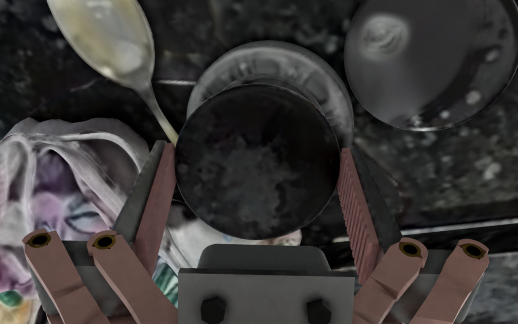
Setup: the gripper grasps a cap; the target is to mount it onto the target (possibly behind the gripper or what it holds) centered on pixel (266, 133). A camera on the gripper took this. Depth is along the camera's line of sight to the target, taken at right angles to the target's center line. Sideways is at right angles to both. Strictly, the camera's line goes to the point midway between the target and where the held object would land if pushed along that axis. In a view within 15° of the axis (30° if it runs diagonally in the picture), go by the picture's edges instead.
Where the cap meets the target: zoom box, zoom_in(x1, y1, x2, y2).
zoom_in(80, 0, 380, 300)
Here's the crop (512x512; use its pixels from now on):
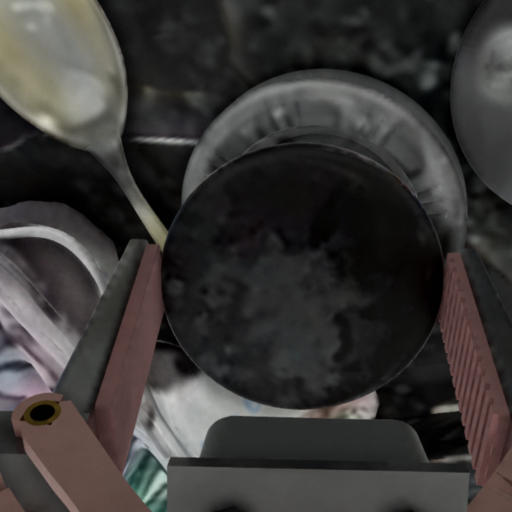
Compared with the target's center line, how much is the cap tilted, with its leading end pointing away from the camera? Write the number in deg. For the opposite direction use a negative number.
9.6
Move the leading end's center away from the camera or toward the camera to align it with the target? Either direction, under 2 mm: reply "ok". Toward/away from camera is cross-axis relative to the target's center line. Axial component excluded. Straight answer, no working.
Toward
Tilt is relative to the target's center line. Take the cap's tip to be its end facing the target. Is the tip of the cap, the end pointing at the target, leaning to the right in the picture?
No
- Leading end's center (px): [302, 281]
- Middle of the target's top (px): [318, 227]
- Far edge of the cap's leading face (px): [254, 396]
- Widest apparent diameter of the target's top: 264 px
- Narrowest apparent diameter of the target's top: 239 px
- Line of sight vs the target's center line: 25.0 degrees
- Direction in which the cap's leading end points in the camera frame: [-0.01, -0.36, 0.93]
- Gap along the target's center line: 18 mm
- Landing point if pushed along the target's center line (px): [315, 251]
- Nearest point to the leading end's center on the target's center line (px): [305, 255]
